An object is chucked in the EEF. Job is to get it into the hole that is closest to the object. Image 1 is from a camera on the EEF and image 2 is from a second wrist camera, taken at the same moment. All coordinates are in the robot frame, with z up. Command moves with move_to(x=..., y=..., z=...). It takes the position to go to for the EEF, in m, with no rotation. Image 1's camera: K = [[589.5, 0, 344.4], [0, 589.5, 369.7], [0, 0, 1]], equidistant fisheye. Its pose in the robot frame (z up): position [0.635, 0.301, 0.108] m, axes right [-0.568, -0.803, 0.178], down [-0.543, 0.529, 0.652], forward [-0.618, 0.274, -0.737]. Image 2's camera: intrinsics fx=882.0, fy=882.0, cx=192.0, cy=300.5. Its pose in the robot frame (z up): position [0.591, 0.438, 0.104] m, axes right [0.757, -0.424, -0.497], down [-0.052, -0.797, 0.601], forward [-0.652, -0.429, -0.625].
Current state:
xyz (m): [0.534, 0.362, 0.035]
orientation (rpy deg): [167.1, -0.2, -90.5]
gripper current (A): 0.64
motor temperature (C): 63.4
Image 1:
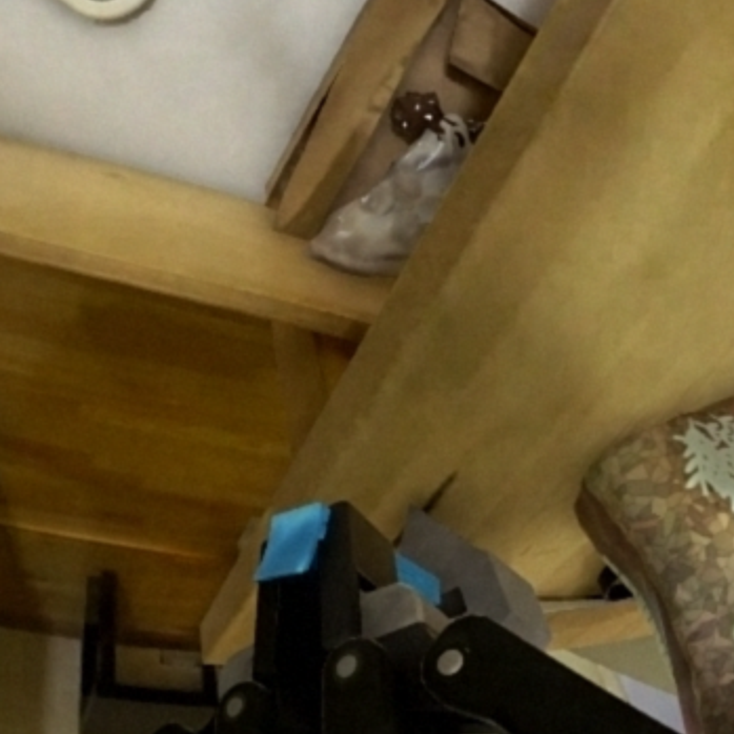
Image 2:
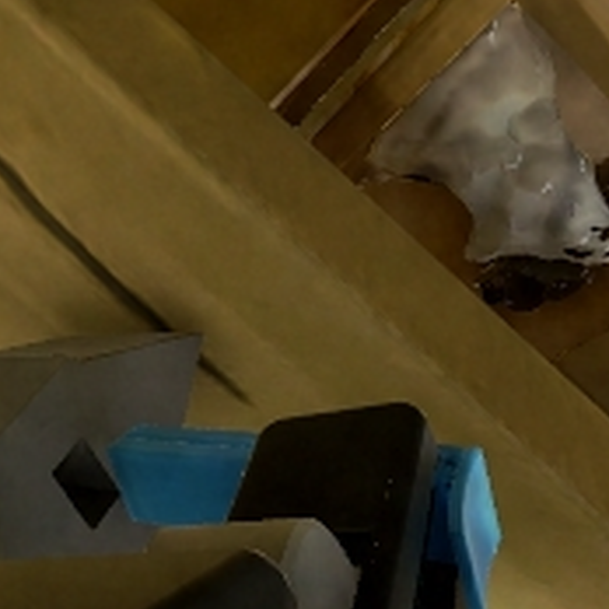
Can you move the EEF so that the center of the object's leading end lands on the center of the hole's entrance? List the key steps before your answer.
Now at [0.534, 0.362, 0.035]
Move by [-0.010, -0.002, 0.002]
x: 0.534 - 0.010 = 0.524
y: 0.362 - 0.002 = 0.360
z: 0.035 + 0.002 = 0.037
Final answer: move_to(x=0.524, y=0.360, z=0.037)
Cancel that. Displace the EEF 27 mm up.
move_to(x=0.534, y=0.362, z=0.062)
